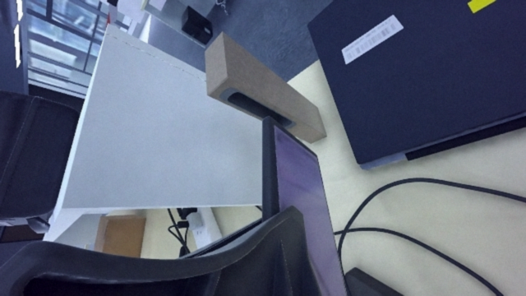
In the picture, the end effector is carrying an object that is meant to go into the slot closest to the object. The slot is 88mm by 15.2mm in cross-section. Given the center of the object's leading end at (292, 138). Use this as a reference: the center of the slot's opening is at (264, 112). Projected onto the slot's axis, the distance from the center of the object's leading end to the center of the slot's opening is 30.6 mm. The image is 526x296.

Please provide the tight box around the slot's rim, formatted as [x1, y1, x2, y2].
[229, 92, 291, 127]
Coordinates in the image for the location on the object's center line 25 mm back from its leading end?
(295, 159)
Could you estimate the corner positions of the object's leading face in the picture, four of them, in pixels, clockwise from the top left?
(261, 118), (268, 113), (316, 153), (310, 156)
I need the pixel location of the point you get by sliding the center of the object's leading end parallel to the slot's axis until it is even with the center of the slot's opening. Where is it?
(286, 112)
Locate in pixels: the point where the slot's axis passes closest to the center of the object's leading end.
(269, 139)
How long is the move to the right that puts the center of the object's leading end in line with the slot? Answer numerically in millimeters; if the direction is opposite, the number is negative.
-22.0
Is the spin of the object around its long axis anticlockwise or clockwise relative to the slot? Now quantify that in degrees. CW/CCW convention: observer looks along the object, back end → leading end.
0°
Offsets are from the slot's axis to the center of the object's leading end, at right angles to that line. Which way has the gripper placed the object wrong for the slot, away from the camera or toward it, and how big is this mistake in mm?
Away from the camera, 8.5 mm.
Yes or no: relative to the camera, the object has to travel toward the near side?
Yes
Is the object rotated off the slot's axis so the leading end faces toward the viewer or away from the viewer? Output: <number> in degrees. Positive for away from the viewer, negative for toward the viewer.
15
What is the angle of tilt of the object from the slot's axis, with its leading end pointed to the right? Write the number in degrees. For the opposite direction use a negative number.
6
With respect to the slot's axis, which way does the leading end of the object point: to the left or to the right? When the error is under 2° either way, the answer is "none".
right
